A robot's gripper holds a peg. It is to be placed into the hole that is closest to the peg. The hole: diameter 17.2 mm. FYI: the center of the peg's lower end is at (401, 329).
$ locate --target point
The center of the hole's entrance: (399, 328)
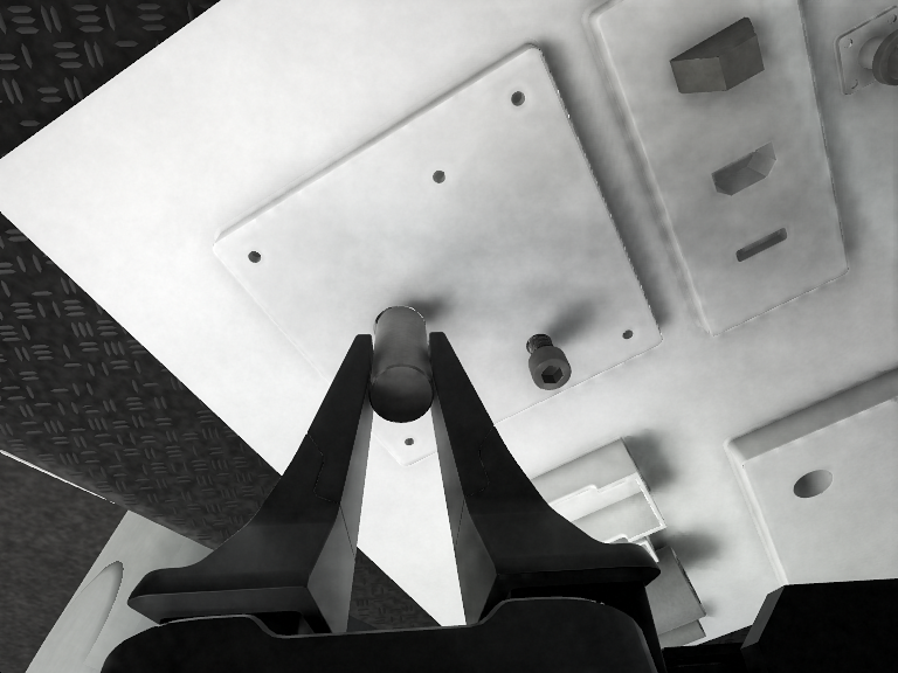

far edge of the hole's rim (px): (400, 349)
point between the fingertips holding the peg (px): (395, 344)
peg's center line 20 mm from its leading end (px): (401, 351)
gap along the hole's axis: 6.6 mm
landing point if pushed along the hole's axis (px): (400, 319)
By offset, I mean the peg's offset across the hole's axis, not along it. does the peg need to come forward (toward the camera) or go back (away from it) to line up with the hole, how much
back, 3.6 mm
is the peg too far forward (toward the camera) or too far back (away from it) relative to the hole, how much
too far forward, 3.6 mm
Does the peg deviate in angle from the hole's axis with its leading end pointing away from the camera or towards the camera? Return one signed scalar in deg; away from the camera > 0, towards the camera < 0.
12
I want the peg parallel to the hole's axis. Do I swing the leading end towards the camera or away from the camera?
towards
